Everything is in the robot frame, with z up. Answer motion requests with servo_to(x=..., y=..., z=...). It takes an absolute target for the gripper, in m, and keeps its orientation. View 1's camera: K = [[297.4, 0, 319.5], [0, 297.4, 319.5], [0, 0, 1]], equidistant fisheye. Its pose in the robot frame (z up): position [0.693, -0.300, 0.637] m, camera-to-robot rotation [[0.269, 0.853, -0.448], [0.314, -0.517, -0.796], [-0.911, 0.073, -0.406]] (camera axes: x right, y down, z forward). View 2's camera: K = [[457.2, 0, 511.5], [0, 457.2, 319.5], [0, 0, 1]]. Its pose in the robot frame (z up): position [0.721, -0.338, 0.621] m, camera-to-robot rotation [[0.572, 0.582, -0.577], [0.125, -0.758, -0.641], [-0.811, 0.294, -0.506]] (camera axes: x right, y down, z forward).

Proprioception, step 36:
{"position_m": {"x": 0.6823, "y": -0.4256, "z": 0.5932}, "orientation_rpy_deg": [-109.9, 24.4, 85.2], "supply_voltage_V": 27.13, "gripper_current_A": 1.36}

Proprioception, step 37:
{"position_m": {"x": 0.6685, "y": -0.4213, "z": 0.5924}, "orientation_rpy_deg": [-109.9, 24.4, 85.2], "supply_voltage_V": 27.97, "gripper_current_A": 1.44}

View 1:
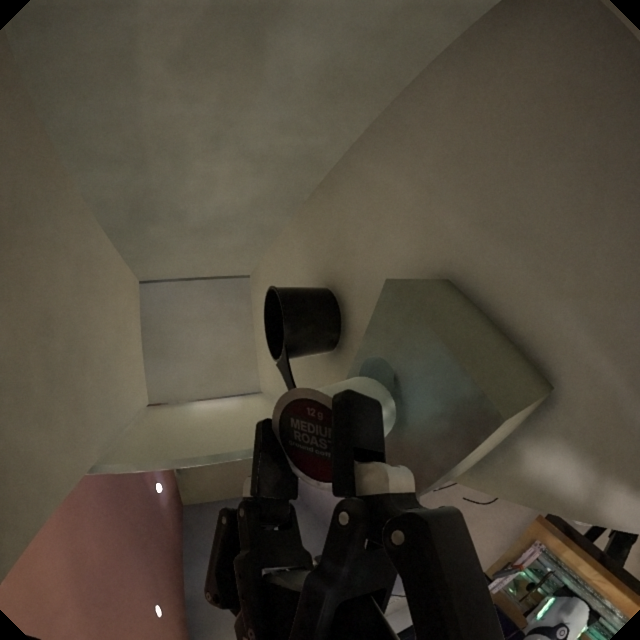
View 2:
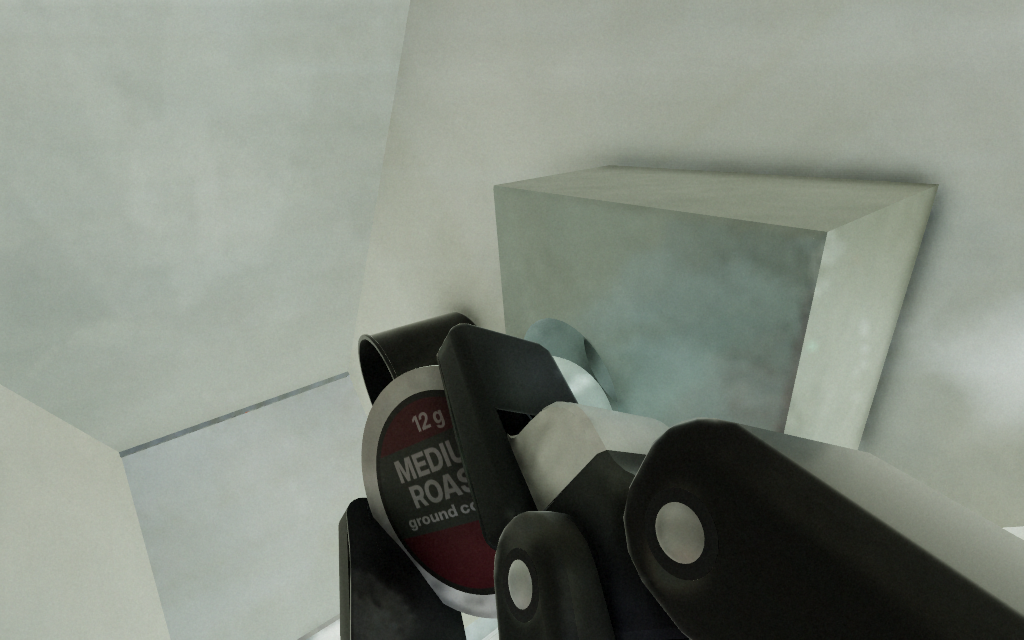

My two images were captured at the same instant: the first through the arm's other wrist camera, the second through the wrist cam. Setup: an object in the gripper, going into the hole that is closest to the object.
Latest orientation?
[-109.9, 24.4, 85.2]
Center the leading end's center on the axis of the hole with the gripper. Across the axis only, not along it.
servo_to(x=0.6624, y=-0.4190, z=0.5924)
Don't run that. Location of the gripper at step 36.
{"x": 0.6823, "y": -0.4256, "z": 0.5932}
